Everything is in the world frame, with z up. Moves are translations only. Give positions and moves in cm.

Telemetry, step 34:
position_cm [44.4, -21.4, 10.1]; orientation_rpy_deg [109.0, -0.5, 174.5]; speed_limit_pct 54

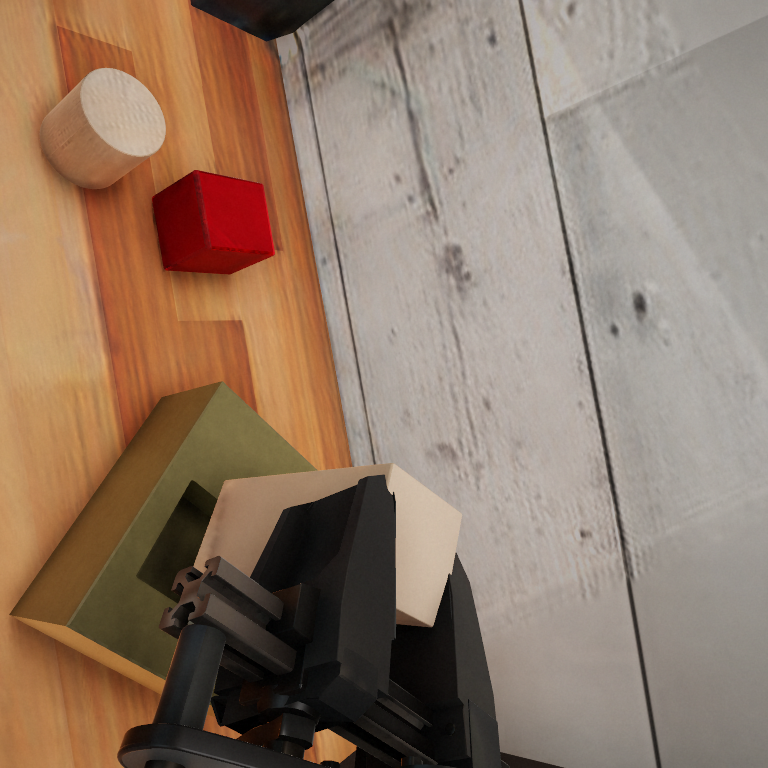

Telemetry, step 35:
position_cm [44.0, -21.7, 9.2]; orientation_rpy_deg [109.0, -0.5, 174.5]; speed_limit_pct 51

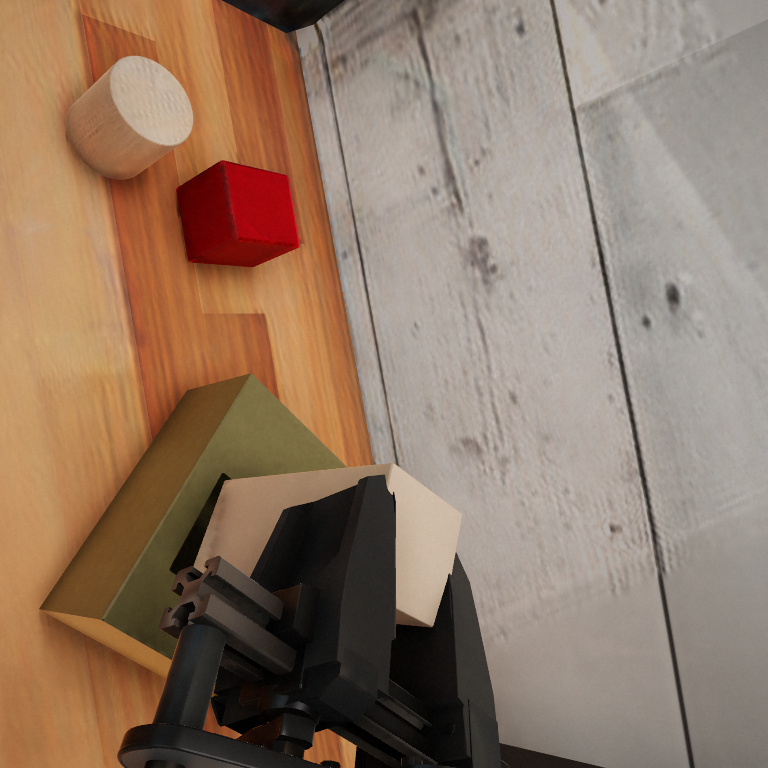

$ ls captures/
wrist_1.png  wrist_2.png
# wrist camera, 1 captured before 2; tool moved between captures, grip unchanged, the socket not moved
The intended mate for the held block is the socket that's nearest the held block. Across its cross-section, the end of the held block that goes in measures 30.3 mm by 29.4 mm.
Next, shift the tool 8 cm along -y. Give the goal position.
[44.0, -29.7, 9.2]
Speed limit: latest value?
51%
